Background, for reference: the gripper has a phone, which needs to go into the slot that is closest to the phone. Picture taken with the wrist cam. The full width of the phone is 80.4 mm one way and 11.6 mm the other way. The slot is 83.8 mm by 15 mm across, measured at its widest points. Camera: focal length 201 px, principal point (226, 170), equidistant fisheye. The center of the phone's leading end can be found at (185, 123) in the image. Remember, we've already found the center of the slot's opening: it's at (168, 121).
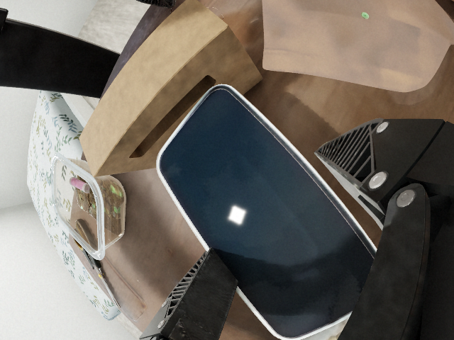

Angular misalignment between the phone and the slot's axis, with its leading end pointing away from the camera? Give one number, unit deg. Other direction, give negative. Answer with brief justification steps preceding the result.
If it were straight, the phone would be seen about 65° from end-on
It's seen about 53° from end-on
Its tail end leans 65 - 53 = 12° towards the camera, so its leading end points away from the camera
Final answer: 12
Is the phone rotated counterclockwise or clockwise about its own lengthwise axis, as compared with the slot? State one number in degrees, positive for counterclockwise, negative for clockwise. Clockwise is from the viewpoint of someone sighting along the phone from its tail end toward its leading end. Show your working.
Across its leading end, its midline runs from (160, 155) to (215, 87)
Matched to the slot, that would run from (160, 155) to (216, 87)
So it's rolled about 1° counterclockwise
Final answer: 1
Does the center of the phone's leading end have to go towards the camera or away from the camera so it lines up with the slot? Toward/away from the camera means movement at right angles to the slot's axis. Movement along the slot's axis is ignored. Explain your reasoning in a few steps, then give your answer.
Leading end at (185, 123), slot at (168, 121)
Gap along the axis ≈ 6.2 mm
Pushed straight in, it lands at (181, 116)
Its miss has a component of 3.4 px away from the camera
Scale that way ≈ 0.66 px/mm
Offset = 3.4 / 0.66 = 5.2 mm
Final answer: Towards
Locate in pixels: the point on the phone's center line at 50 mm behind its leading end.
(227, 177)
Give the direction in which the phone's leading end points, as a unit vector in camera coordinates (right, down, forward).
[-0.58, -0.74, 0.34]
